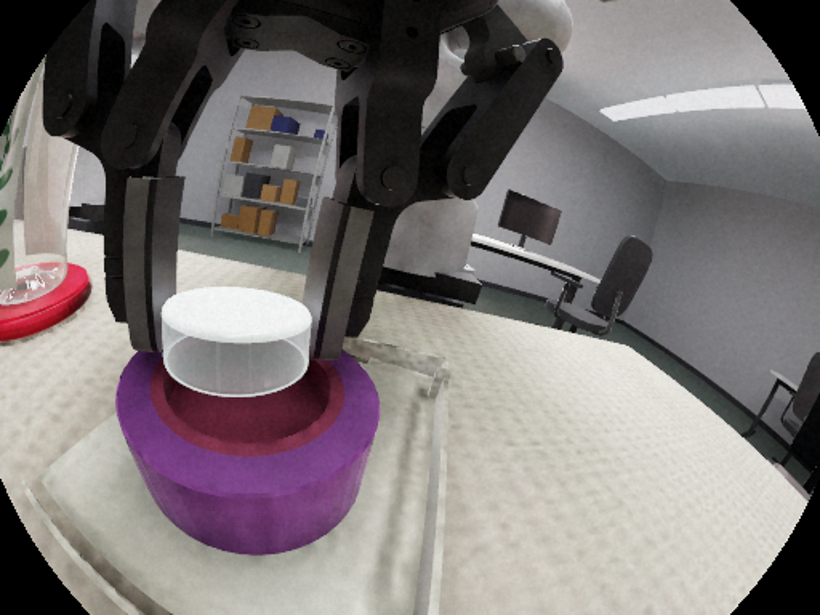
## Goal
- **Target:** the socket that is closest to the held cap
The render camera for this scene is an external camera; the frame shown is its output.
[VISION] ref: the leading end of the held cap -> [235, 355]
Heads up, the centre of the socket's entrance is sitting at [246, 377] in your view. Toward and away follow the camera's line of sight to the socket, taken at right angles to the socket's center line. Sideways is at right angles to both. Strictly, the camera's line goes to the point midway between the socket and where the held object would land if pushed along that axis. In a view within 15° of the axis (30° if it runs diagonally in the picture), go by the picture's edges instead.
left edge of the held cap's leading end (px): [165, 352]
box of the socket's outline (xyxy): [163, 335, 331, 442]
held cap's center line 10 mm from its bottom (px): [236, 317]
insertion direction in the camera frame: [-0.26, 0.91, 0.32]
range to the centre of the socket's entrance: 7.9 cm
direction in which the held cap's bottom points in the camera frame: [-0.20, 0.95, 0.23]
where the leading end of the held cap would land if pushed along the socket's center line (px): [236, 369]
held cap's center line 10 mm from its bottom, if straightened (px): [236, 319]

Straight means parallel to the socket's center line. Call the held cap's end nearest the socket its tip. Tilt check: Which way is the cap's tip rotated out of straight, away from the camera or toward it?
The tip is rotated 6.5° toward the camera.

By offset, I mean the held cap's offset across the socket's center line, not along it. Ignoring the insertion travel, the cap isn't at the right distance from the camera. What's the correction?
Bring it closer to the camera.

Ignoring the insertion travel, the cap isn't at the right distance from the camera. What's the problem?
It's too far from the camera.

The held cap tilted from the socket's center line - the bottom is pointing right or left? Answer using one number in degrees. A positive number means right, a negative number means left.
0.0
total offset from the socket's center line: 4.4 mm
